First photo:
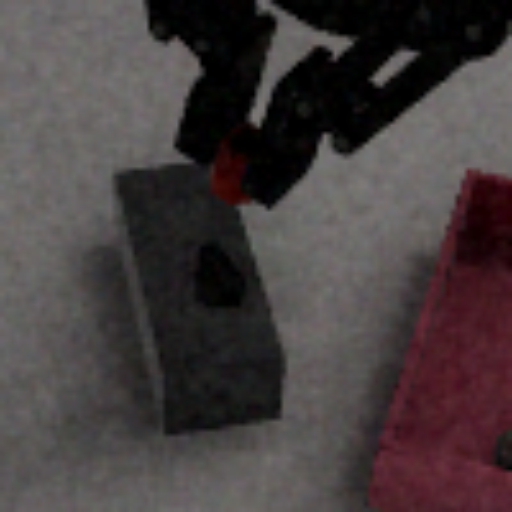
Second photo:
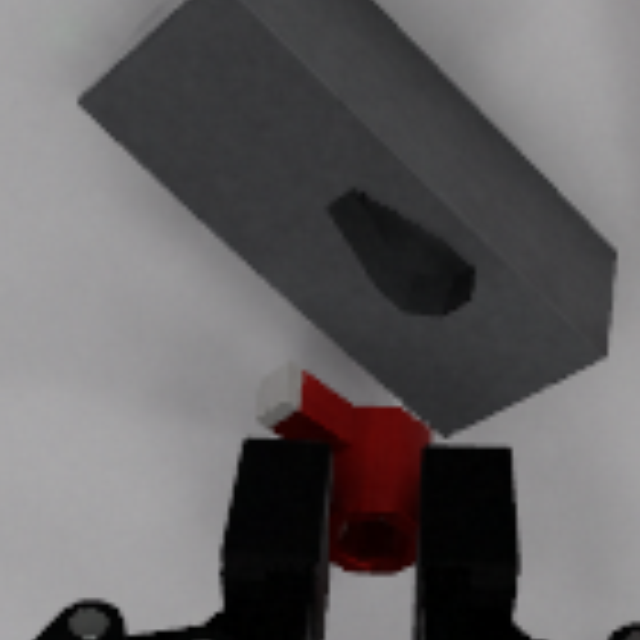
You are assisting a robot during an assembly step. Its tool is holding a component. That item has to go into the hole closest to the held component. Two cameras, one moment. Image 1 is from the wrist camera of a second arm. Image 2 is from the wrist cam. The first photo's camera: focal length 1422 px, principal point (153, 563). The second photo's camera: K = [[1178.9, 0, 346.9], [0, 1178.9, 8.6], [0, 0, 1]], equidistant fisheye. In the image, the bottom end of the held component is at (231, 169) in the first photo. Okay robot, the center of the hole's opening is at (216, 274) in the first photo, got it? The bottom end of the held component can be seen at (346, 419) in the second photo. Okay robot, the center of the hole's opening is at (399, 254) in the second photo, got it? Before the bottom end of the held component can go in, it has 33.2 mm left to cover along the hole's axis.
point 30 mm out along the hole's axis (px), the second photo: (344, 416)
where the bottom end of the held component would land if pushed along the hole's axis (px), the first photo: (226, 269)
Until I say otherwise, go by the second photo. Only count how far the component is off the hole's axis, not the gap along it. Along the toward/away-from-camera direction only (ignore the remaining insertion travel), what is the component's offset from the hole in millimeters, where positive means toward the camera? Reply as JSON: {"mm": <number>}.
{"mm": 3.3}
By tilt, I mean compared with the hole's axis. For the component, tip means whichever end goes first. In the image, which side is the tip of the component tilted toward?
Left
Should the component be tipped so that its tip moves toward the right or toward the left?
Its tip should move toward the right.
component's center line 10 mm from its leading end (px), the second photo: (340, 489)
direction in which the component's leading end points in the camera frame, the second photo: [0.06, -0.47, 0.88]
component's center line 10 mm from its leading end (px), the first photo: (238, 139)
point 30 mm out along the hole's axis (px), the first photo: (219, 185)
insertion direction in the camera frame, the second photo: [0.24, -0.45, 0.86]
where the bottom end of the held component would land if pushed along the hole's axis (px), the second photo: (407, 237)
